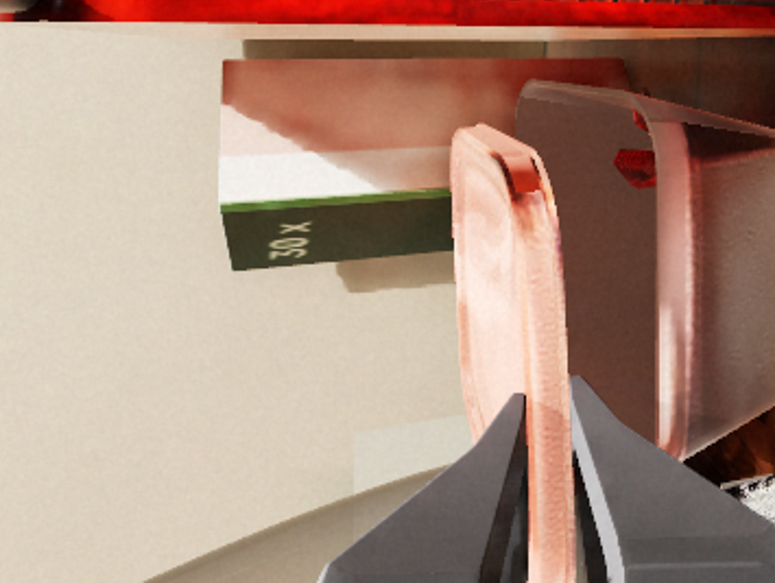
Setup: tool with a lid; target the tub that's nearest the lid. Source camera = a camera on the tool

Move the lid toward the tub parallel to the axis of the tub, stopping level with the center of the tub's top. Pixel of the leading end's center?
[568, 309]

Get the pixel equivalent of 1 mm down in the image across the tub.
3.5

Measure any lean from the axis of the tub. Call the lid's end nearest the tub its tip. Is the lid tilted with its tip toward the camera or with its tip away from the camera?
It's tilted 7° with its tip toward the camera.

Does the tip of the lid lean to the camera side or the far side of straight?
It leans to the camera side, by 7°.

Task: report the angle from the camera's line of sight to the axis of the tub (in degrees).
67

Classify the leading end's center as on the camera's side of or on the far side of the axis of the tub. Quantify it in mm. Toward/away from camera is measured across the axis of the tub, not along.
7 mm to the far side

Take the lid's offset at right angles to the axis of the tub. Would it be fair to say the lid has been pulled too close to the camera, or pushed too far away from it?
pushed

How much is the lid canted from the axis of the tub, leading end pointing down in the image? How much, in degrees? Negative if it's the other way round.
0

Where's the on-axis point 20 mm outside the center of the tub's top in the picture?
[505, 256]

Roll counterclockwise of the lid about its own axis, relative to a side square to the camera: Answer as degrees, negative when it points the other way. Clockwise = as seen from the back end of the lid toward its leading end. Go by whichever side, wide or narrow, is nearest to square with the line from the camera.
-21

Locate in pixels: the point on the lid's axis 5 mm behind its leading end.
[495, 318]

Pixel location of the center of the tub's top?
[570, 249]

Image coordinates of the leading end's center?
[512, 316]
